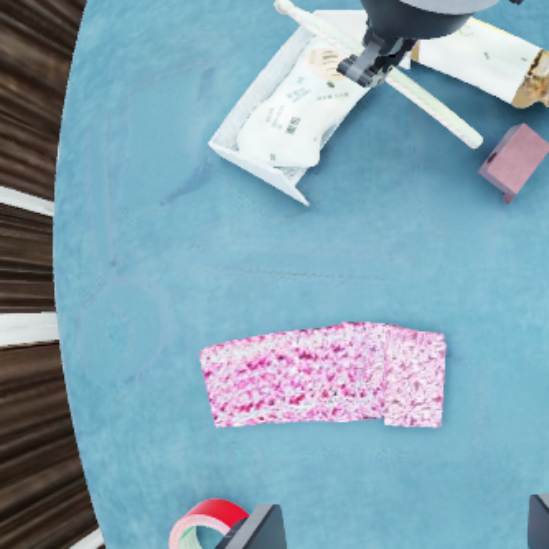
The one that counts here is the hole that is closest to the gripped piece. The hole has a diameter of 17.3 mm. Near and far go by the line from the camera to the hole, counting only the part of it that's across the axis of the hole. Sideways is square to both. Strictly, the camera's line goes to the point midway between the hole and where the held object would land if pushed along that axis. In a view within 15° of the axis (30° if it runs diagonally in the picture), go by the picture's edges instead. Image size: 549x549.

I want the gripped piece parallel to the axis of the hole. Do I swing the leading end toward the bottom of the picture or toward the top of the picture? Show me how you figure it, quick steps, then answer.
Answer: Leading end at (478, 144)
50 mm back along its center line: (439, 111)
If it were straight, that would be at (436, 113)
The difference has a component of 3.6 px toward the top of the picture
At about 1.03 px/mm, that's 3.6 / 1.03 = 3.5 mm
Its back end leans asin(3.5 / 50) = 4° that way, so its leading end points toward the bottom of the picture
Answer: up

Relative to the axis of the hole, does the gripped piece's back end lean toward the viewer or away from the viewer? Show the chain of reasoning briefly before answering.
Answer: If it were straight, the gripped piece would be seen about 81° from end-on
It's seen about 75° from end-on
Its back end leans 81 - 75 = 6° toward the viewer, so its leading end points away from the viewer
Answer: toward
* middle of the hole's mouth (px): (491, 158)
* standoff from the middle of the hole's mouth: 17.4 mm
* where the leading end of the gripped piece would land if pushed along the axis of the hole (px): (492, 154)
